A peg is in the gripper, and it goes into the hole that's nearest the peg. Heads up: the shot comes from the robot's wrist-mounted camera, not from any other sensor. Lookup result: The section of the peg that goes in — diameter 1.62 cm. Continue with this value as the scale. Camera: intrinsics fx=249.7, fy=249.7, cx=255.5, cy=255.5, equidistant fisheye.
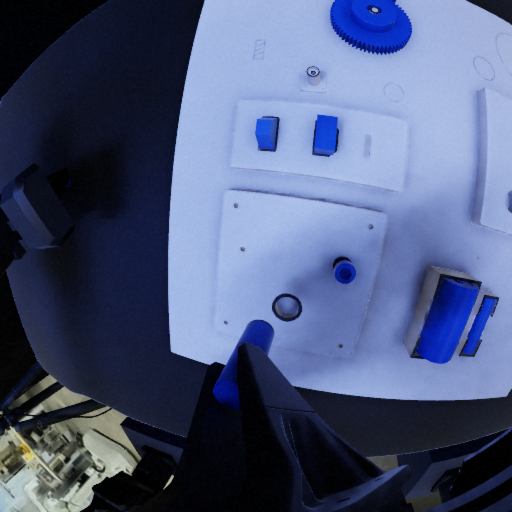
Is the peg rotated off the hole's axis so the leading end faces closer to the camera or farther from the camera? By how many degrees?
closer, 1 degree
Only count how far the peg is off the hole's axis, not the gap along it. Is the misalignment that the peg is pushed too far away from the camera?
No
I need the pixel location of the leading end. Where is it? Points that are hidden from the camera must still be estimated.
[260, 331]
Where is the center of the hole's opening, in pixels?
[287, 308]
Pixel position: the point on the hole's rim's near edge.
[291, 297]
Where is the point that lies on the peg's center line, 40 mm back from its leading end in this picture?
[239, 380]
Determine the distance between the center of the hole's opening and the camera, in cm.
18.0 cm
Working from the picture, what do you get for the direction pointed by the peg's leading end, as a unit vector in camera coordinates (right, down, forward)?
[0.23, -0.25, 0.94]
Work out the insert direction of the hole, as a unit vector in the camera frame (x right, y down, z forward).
[0.24, -0.23, 0.94]
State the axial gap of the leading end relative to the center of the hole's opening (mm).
46.5 mm
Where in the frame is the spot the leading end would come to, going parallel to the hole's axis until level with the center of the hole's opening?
[274, 299]
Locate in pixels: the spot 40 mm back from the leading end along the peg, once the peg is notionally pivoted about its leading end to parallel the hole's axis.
[237, 378]
